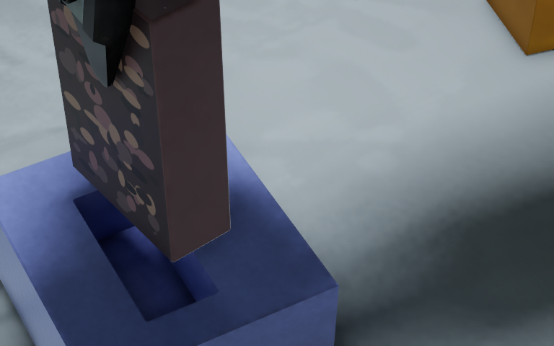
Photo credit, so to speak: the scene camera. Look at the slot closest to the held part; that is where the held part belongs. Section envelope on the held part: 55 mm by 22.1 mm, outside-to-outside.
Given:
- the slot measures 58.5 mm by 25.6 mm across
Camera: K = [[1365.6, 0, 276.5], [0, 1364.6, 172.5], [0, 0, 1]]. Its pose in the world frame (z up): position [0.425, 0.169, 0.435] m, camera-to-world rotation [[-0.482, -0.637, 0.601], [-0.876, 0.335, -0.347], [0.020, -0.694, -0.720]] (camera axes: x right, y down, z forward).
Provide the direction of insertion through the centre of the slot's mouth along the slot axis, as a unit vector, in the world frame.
[0.00, 0.00, -1.00]
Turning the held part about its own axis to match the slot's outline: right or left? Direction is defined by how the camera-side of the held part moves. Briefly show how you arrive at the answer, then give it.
Across its bottom, its midline runs from (120, 213) to (178, 181)
Matched to the slot, that would run from (117, 209) to (182, 185)
So it's rolled about 10° right
So: left
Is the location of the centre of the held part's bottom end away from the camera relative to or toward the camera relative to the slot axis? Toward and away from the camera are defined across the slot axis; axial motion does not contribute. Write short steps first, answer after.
Bottom at (150, 197), slot at (143, 244)
Gap along the axis ≈ 25.8 mm
Pushed straight in, it lands at (153, 251)
Its miss has a component of 8.0 px toward the camera
Scale that way ≈ 2.33 px/mm
Offset = 8.0 / 2.33 = 3.4 mm
So: toward
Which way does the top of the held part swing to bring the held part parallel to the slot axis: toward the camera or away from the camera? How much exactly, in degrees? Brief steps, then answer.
If it were straight, the held part would be seen about 43° from end-on
It's seen about 46° from end-on
Its top leans 46 - 43 = 3° away from the camera, so its bottom points toward the camera
So: toward, 3 degrees
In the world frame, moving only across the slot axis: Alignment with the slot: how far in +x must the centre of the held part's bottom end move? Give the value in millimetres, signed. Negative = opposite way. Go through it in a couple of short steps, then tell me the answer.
Move right ≈ -3.1 mm, along [-0.37, -0.93, 0.00]
Move away from the camera ≈ 3.5 mm, along [0.93, -0.37, 0.00]
x: -3.1 × -0.37 + 3.5 × 0.93 = 4.4 mm
So: 4.4
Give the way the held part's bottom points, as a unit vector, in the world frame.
[-0.06, 0.00, -1.00]
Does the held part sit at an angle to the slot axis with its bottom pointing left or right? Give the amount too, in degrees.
right, 1 degree
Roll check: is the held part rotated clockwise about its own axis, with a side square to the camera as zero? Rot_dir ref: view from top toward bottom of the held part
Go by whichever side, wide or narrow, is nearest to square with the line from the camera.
no
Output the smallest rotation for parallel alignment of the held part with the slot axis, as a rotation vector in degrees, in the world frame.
[0, -3, 0]
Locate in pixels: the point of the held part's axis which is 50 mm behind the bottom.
(137, 72)
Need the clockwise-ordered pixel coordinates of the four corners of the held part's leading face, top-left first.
(72, 166), (129, 136), (232, 230), (173, 264)
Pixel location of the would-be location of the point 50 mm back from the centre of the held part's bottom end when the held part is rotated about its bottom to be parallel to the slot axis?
(141, 77)
